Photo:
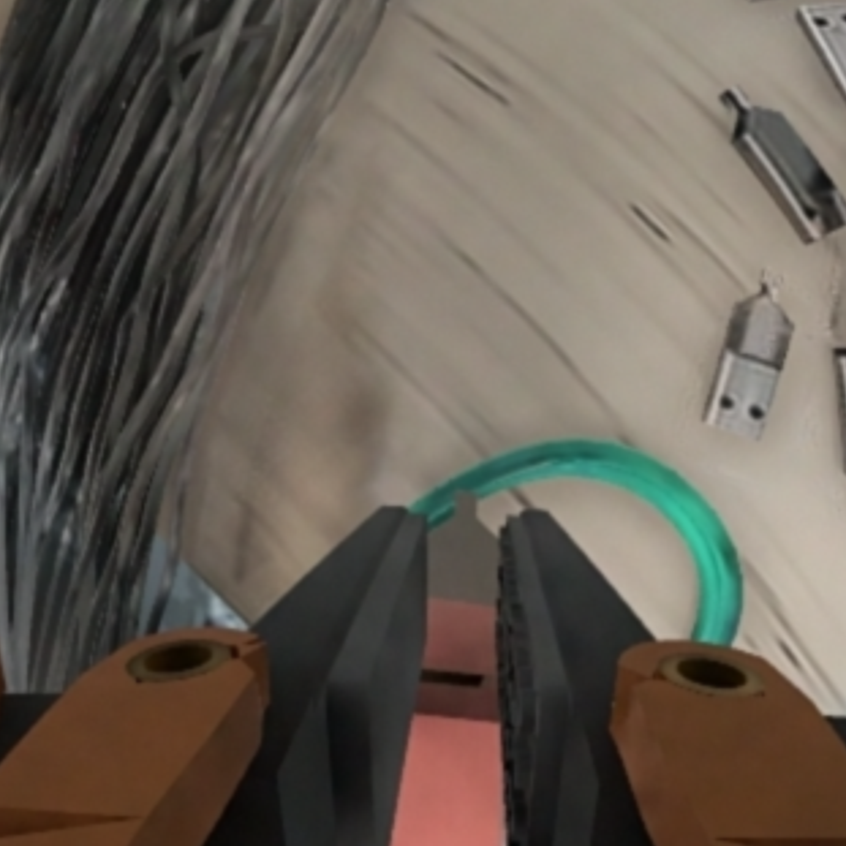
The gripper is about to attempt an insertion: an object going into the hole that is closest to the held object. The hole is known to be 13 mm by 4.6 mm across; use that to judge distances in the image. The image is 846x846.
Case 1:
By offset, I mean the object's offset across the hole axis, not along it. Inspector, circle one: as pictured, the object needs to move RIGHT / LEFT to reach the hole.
Left
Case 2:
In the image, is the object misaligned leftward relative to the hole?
No
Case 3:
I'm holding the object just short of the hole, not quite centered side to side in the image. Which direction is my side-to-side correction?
Leftward.
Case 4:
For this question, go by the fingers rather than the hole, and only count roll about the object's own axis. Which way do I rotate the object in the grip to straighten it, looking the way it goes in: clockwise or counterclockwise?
counterclockwise
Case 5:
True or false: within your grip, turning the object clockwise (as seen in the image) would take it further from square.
True
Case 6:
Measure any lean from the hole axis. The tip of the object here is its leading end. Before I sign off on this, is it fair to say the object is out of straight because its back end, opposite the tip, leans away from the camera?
No
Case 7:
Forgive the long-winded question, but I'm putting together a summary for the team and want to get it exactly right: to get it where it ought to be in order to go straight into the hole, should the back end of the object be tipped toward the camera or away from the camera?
Away
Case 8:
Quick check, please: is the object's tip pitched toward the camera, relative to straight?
No
